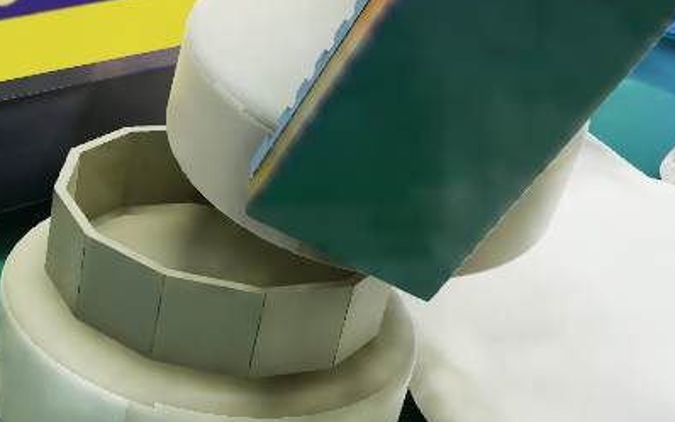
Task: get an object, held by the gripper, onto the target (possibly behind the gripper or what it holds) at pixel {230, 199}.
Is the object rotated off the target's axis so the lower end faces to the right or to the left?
left
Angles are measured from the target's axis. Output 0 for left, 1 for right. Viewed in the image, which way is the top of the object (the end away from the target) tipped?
1
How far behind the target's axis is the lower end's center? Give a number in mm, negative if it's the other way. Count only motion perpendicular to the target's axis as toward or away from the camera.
8.0
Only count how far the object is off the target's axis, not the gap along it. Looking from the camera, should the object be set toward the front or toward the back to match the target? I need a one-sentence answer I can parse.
It should be set toward the front.
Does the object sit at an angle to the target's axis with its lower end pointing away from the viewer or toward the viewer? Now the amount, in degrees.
8 degrees away
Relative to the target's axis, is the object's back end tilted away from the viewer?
no
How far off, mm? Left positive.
-15.2 mm
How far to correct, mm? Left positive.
15.2 mm
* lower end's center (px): [358, 156]
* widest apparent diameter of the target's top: 347 px
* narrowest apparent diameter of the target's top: 157 px
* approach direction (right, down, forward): [-0.15, 0.83, 0.53]
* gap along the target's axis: 6.1 mm
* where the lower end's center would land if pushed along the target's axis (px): [348, 196]
